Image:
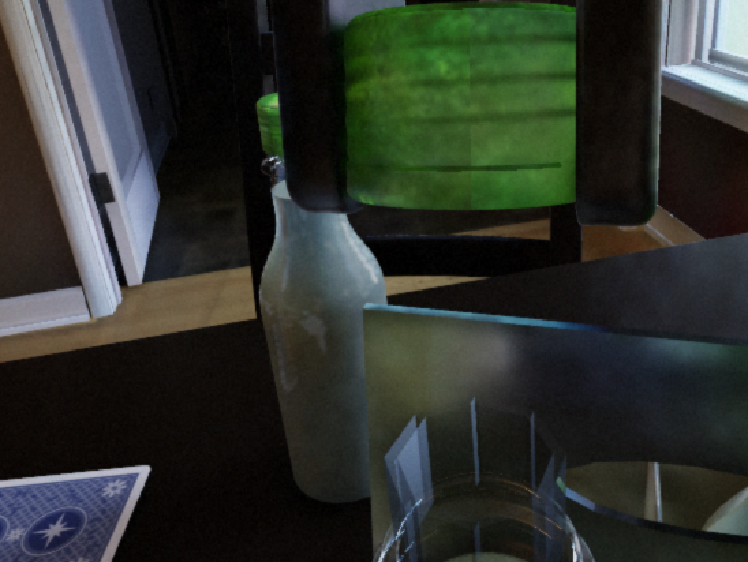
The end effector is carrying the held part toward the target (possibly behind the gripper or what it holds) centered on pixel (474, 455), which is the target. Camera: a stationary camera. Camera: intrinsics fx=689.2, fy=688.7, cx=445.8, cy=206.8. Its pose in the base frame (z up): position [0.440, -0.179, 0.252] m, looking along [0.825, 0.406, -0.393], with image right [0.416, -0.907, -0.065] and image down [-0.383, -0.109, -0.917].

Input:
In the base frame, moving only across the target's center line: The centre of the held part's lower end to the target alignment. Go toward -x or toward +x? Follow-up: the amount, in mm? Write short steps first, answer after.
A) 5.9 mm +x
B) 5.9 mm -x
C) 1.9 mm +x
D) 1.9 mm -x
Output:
Move to the right ≈ -1.5 mm, along [0.41, -0.91, 0.00]
Move further from the camera ≈ -5.8 mm, along [0.91, 0.41, 0.00]
x: -1.5 × 0.41 + -5.8 × 0.91 = -5.9 mm
Answer: B
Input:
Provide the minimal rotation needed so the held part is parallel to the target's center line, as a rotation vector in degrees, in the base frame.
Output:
[4, -15, 0]
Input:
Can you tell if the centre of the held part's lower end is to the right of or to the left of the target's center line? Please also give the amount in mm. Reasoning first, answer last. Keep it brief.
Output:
Bottom at x=472, y=192, target at x=474, y=455
Gap along the axis ≈ 29.9 mm
Pushed straight on, it lands at x=484, y=420
Its miss has a component of 12.4 px to the right
Scale that way ≈ 8.51 px/mm
Offset = 12.4 / 8.51 = 1.5 mm
Answer: Right, 1.5 mm
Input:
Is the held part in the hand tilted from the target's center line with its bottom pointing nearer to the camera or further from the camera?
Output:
Nearer
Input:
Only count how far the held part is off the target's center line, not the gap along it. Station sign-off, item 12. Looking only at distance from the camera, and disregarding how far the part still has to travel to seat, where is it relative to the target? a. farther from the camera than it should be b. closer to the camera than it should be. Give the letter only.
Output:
a
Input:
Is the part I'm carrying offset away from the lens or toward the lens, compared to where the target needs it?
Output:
It's offset away from the lens.
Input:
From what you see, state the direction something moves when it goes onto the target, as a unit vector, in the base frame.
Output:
[0.00, 0.00, -1.00]
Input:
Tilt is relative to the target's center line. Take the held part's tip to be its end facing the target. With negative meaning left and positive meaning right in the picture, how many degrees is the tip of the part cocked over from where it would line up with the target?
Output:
-3°
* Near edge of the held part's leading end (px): x=476, y=210
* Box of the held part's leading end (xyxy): [347, 179, 598, 210]
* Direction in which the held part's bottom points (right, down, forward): [0.02, 0.99, 0.14]
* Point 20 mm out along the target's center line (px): x=464, y=303
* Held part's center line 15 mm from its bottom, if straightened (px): x=464, y=47
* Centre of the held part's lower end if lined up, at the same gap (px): x=459, y=215
